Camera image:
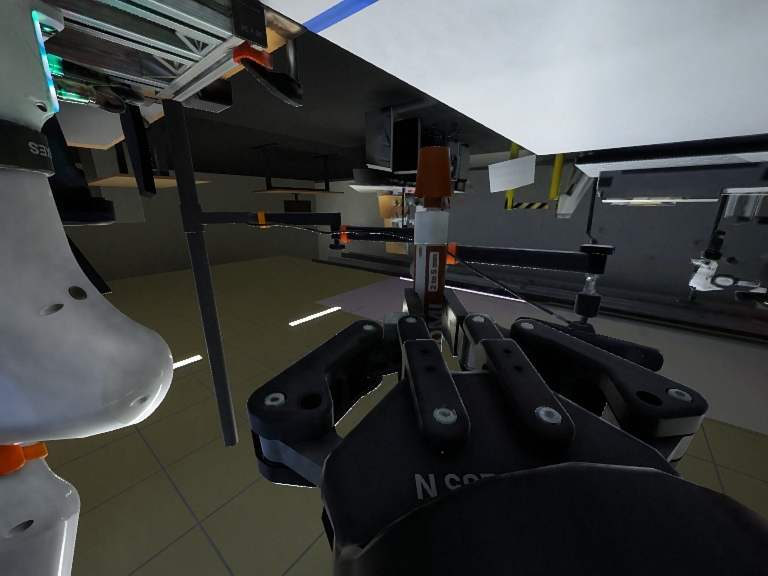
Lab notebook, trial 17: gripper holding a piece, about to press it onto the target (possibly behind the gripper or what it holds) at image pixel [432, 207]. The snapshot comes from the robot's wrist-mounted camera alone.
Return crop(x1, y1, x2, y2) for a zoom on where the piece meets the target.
crop(400, 190, 500, 290)
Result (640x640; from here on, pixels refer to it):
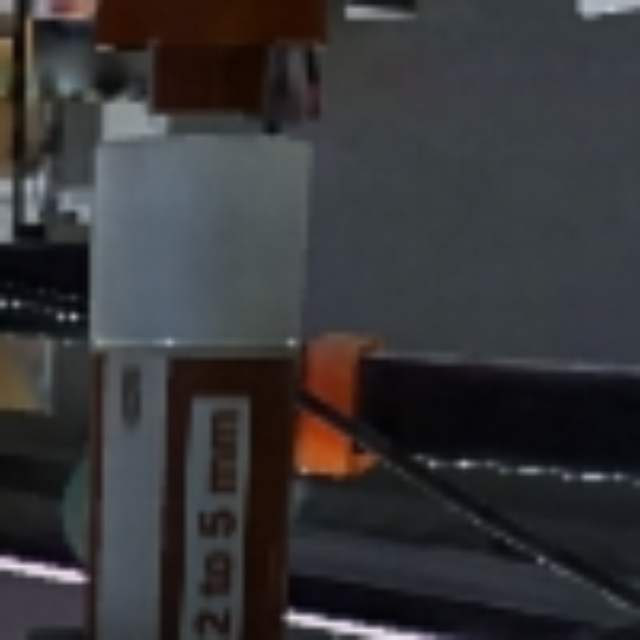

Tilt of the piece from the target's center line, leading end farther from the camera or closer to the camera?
farther

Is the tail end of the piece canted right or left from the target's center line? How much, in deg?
0 degrees
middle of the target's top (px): (207, 114)
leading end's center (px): (202, 142)
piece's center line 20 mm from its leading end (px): (193, 384)
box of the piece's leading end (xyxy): [94, 134, 310, 150]
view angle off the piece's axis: 86 degrees
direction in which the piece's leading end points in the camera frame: [0.01, -0.98, -0.18]
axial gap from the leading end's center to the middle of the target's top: 2 mm
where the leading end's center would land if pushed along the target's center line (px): (203, 113)
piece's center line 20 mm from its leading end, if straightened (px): (193, 382)
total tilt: 5 degrees
